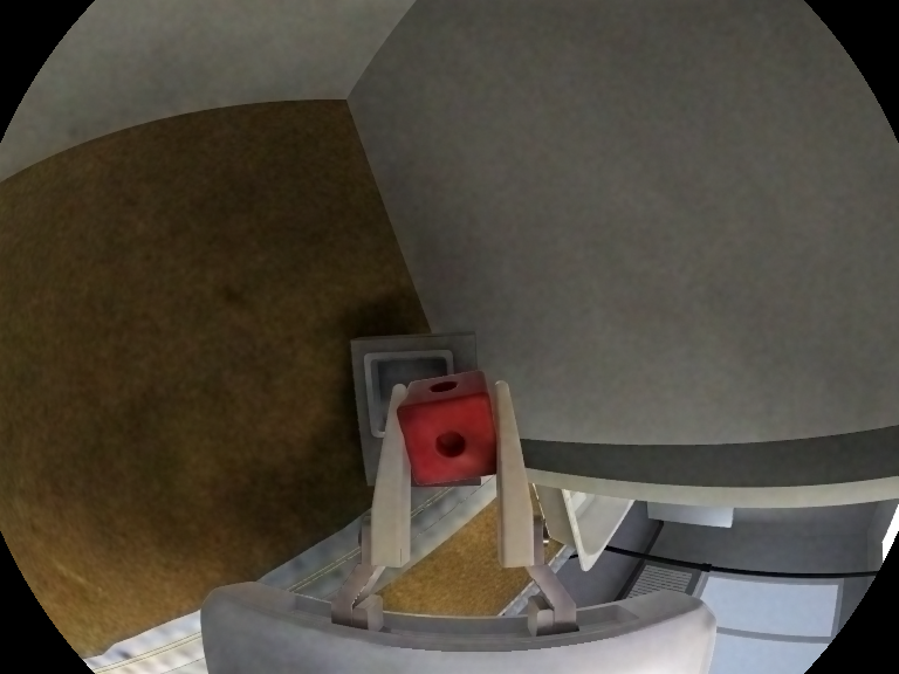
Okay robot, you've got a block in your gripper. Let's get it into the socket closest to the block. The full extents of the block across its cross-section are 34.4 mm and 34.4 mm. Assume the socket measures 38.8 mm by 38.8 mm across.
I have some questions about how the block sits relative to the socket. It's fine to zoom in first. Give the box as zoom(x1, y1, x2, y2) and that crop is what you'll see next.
zoom(310, 280, 570, 540)
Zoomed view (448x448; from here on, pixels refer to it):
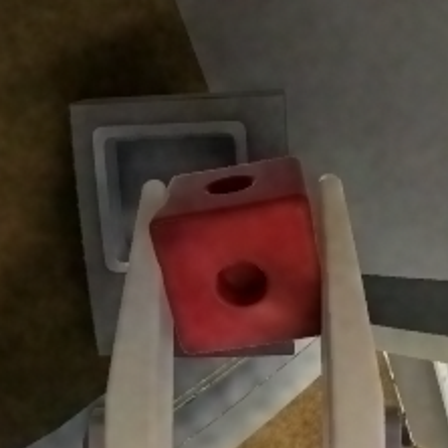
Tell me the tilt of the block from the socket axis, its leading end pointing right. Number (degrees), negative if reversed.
-2
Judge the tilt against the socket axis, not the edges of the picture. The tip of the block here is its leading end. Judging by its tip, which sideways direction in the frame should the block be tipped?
Right
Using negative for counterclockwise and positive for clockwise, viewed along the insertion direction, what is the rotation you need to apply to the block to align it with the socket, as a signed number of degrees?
+8°
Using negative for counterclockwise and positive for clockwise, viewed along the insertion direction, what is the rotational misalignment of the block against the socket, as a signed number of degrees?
-8°
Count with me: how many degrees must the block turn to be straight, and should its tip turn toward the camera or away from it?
5 degrees, away from the camera.
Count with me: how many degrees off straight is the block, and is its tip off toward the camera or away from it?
5 degrees, toward the camera.
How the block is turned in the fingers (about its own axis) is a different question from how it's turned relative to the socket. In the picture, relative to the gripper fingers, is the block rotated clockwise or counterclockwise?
It's rotated counterclockwise.
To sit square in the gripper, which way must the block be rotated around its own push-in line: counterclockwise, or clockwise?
It must be rotated clockwise, by 8 degrees.
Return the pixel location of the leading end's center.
(246, 224)
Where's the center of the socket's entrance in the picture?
(172, 200)
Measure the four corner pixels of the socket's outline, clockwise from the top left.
(103, 137), (234, 131), (241, 260), (115, 262)
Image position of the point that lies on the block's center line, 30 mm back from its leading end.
(242, 275)
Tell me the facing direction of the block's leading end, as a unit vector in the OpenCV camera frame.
[0.04, -0.17, 0.98]
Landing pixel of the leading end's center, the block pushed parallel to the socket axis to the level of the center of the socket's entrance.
(247, 209)
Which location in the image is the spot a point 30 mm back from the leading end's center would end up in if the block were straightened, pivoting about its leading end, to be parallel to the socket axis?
(242, 264)
